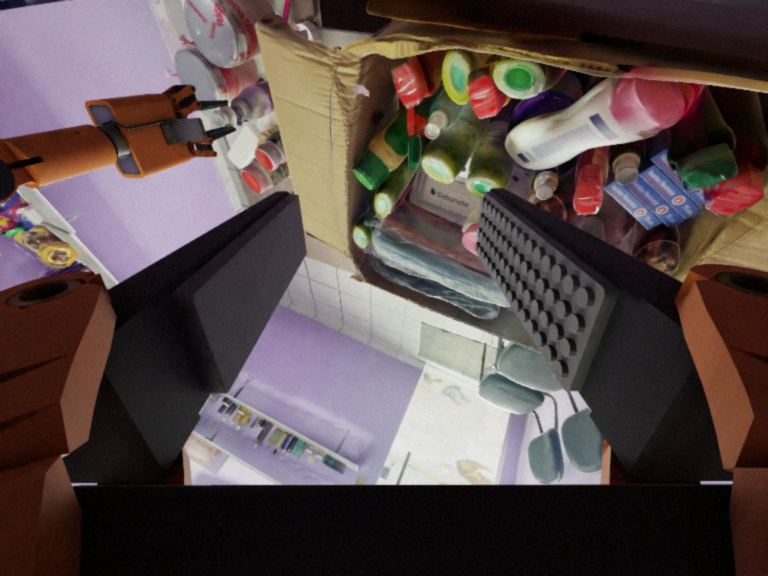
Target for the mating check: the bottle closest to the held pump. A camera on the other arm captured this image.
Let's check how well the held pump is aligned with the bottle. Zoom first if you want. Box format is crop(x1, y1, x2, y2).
crop(180, 50, 280, 150)
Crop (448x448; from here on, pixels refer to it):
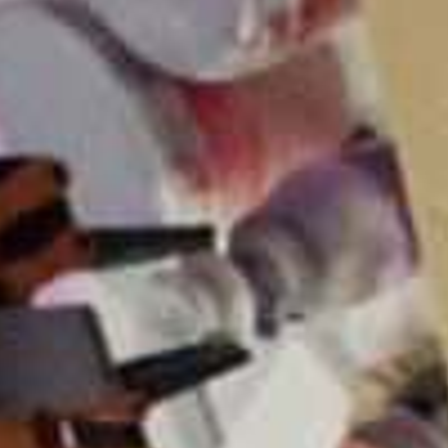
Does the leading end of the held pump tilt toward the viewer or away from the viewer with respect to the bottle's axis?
away
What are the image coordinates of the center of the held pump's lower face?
(218, 295)
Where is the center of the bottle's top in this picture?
(251, 283)
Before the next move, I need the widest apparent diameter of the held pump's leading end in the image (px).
102 px
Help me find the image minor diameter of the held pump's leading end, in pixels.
64 px
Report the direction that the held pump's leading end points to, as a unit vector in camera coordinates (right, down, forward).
[0.28, -0.61, 0.74]
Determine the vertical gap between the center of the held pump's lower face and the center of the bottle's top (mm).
11.3 mm
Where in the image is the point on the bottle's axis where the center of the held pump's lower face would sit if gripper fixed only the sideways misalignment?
(229, 294)
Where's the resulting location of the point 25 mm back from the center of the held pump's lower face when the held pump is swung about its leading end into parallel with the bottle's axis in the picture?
(169, 320)
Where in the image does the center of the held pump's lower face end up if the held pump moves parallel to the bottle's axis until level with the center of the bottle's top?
(240, 284)
